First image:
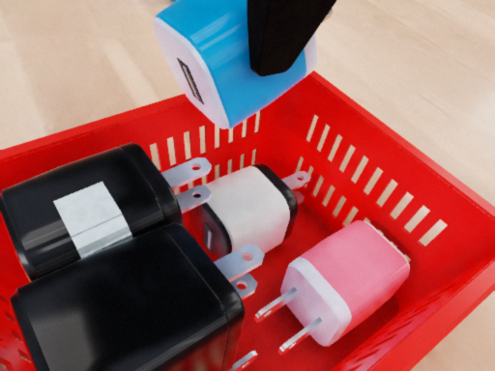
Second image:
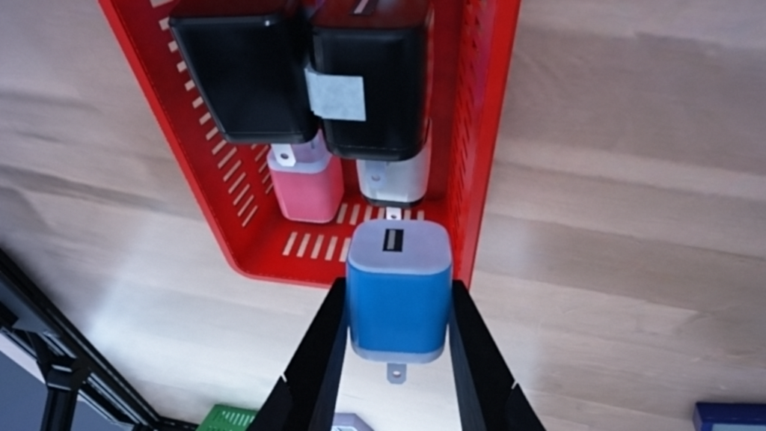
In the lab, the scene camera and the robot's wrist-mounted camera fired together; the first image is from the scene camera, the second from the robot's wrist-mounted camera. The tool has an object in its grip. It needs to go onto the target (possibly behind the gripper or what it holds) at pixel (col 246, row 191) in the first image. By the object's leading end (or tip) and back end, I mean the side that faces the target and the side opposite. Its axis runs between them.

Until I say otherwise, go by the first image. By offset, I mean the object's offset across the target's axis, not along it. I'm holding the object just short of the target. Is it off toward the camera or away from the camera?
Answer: It's off away from the camera.
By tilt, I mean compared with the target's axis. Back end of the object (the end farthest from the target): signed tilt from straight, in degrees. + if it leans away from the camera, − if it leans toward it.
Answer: -7°
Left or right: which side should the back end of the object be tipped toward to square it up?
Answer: Right
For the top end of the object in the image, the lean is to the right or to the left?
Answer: left
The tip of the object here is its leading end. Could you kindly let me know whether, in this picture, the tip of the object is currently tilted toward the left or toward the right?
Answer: The tip is tilted toward the right.
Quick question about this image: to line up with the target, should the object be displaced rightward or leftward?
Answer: It should be displaced rightward.
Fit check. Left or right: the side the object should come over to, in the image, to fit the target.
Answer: Right
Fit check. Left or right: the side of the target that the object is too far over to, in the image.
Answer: Left
